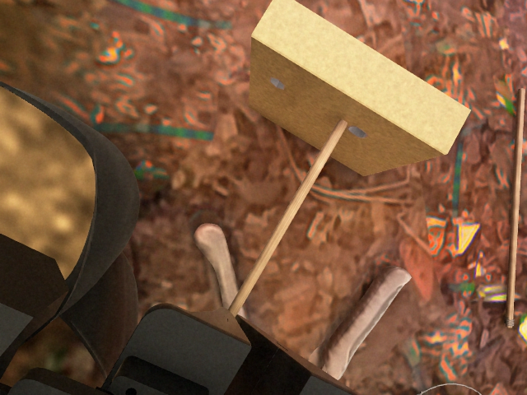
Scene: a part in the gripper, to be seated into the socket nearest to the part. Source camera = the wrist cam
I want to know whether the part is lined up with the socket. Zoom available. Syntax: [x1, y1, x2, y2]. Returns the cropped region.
[290, 70, 390, 170]
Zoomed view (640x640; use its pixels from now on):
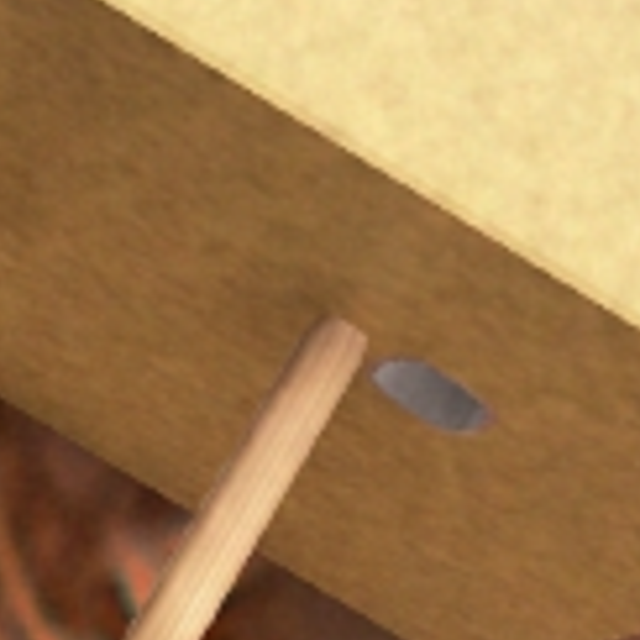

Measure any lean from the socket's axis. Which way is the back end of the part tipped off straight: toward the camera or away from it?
The back end is tipped away from the camera.

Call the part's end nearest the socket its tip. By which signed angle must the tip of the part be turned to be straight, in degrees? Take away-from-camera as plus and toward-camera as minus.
+3°

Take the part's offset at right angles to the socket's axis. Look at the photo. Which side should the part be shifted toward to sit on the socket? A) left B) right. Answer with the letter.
B

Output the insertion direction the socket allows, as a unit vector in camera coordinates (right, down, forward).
[0.50, -0.86, 0.07]

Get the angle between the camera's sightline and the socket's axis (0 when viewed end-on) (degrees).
66°

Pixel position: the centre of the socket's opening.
[430, 396]

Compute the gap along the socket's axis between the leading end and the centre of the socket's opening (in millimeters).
0.9 mm

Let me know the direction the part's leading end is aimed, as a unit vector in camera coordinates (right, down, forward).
[0.50, -0.86, 0.01]

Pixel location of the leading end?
[341, 329]

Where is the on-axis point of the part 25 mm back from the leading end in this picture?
[186, 596]

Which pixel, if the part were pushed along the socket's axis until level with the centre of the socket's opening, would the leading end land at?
[347, 319]

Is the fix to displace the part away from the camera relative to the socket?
Yes
